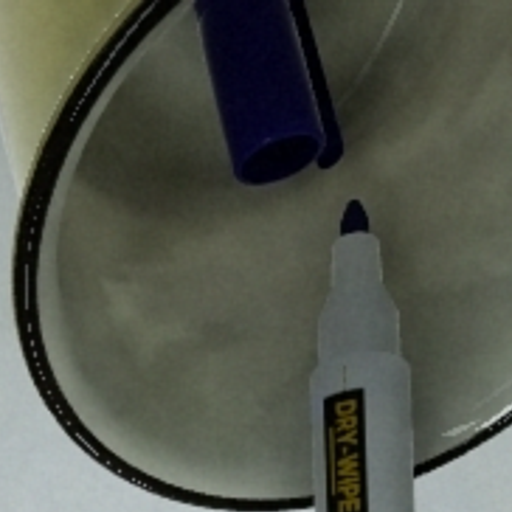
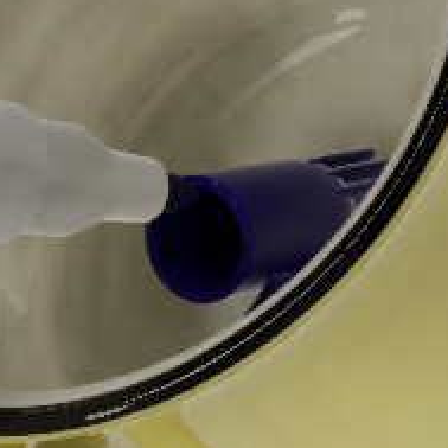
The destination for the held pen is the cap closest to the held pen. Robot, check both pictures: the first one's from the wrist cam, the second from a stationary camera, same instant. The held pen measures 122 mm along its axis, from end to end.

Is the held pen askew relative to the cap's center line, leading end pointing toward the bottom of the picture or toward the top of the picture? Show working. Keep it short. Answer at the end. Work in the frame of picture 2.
Leading end at [194, 195]
20 mm back along its center line: [62, 179]
If it were straight, that would be at [89, 217]
The difference has a component of 43.1 px toward the top of the picture
At about 9.24 px/mm, that's 43.1 / 9.24 = 4.7 mm
Its rear end leans asin(4.7 / 20) = 14° that way, so its leading end points toward the bottom of the picture
=> down

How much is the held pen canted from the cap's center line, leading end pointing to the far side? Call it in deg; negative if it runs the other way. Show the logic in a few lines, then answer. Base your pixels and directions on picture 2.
Leading end at [194, 195]
20 mm back along its center line: [62, 179]
If it were straight, that would be at [89, 217]
The difference has a component of 23.1 px to the far side
At about 7.29 px/mm, that's 23.1 / 7.29 = 3.2 mm
Its rear end leans asin(3.2 / 20) = 9° that way, so its leading end points to the near side
=> -9

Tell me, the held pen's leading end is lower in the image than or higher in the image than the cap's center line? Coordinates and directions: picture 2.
higher

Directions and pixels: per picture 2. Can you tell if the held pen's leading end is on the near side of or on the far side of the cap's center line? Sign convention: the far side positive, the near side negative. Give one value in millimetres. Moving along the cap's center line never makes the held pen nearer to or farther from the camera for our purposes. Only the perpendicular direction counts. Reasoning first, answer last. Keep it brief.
Picture 2: leading end at [194, 195], cap at [196, 239]
Picture 1: leading end at [353, 200], cap at [279, 159]
Let g be the gap along the axis, d the offset away from picture 2's camera, and s the offset downward in picture 2
s ≈ -5.0 mm
In picture 2 it looks -0.9 mm out along the axis: 0.58 g + 0.81 d + 0.01 s = -0.9
In picture 1 it looks 9.2 mm out along the axis: 0.91 g + 0.09 d + 0.4 s = 9.2
Solving: g = 13.4 mm, d = -10.6 mm
=> -10.6
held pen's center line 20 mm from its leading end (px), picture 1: [358, 322]
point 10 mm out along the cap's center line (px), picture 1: [295, 219]
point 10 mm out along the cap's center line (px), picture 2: [147, 250]
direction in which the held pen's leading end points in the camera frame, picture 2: [0.72, 0.11, 0.68]
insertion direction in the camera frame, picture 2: [0.57, -0.09, 0.81]
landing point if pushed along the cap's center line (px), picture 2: [259, 182]
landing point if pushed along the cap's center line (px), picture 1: [332, 116]
